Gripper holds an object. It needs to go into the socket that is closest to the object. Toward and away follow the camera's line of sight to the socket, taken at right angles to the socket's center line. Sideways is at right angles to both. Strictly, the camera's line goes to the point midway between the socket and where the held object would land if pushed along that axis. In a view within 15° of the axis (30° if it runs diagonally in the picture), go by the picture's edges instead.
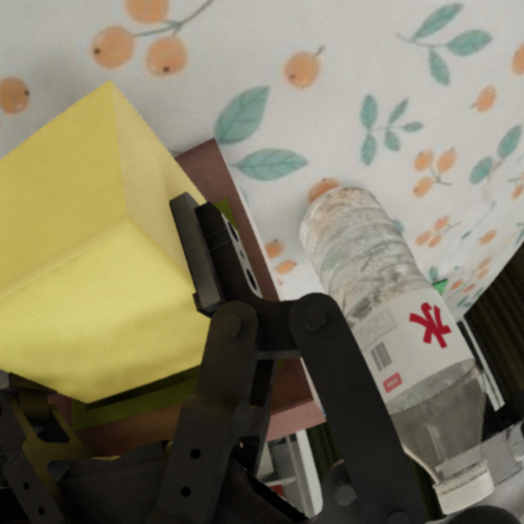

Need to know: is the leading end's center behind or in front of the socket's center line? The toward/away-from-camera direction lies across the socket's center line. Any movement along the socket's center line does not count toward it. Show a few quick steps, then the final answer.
Leading end at [150, 300], socket at [154, 309]
Gap along the axis ≈ 10.7 mm
Pushed straight in, it lands at [162, 312]
Its miss has a component of 8.1 px toward the viewer
Scale that way ≈ 1.77 px/mm
Offset = 8.1 / 1.77 = 4.6 mm
Final answer: in front
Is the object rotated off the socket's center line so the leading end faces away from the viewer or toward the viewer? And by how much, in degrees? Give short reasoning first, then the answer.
If it were straight, the object would be seen about 42° from end-on
It's seen about 43° from end-on
Its back end leans 43 - 42 = 1° away from the viewer, so its leading end points toward the viewer
Final answer: toward, 1°
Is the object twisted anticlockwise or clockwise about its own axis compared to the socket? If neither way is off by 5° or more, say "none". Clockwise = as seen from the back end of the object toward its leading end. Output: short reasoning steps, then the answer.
Across its leading end, its midline runs from [84, 330] to [227, 264]
Matched to the socket, that would run from [84, 331] to [227, 263]
So it's rolled about 0°
Final answer: none
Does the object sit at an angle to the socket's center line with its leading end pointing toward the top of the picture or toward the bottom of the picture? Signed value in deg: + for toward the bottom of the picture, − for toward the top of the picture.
-4
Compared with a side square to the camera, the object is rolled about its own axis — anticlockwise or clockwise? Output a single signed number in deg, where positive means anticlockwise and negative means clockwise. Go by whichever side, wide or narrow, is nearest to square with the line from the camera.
-36
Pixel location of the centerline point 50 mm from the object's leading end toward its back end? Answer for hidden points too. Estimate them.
[66, 236]
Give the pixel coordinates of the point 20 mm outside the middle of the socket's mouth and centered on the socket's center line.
[129, 286]
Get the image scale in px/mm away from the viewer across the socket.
1.7
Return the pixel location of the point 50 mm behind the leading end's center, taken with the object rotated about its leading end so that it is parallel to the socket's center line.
[74, 227]
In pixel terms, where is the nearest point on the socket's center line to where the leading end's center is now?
[141, 297]
